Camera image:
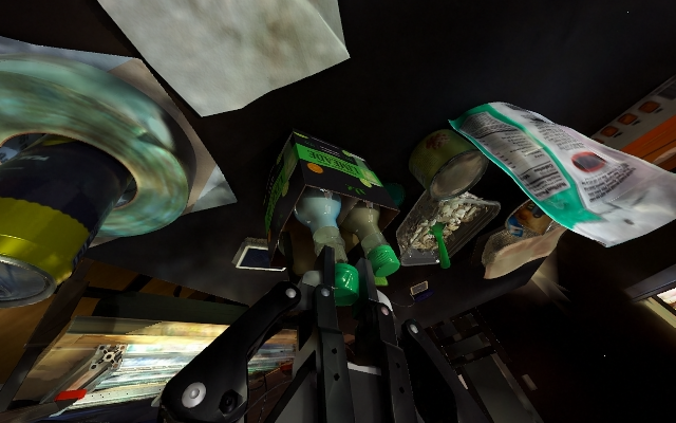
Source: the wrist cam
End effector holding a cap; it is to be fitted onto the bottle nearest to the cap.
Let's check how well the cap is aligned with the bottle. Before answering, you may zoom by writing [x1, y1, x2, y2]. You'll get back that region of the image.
[290, 220, 400, 330]
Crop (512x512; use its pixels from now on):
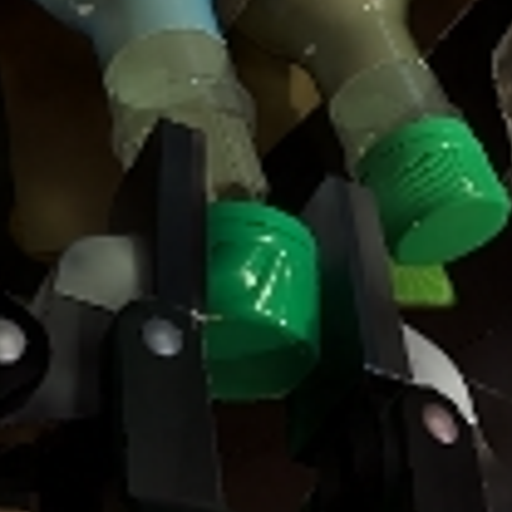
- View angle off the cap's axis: 56 degrees
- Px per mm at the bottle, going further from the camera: 3.0
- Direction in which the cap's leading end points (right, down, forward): [0.06, -0.64, 0.76]
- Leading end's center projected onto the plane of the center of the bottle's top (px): (219, 197)
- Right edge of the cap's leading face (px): (315, 244)

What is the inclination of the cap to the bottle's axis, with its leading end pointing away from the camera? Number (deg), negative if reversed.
9
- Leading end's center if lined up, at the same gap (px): (225, 264)

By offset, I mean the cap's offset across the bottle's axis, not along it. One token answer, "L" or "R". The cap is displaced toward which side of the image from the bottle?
R

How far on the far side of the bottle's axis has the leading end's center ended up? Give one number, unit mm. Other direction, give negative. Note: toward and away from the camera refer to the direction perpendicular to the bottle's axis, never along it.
-4
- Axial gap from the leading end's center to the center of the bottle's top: 9 mm

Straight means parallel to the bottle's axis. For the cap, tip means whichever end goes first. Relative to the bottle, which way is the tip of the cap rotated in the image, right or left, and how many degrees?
Right, 18 degrees

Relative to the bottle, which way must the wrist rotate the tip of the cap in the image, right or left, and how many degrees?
Left, 18 degrees
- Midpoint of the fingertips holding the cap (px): (239, 192)
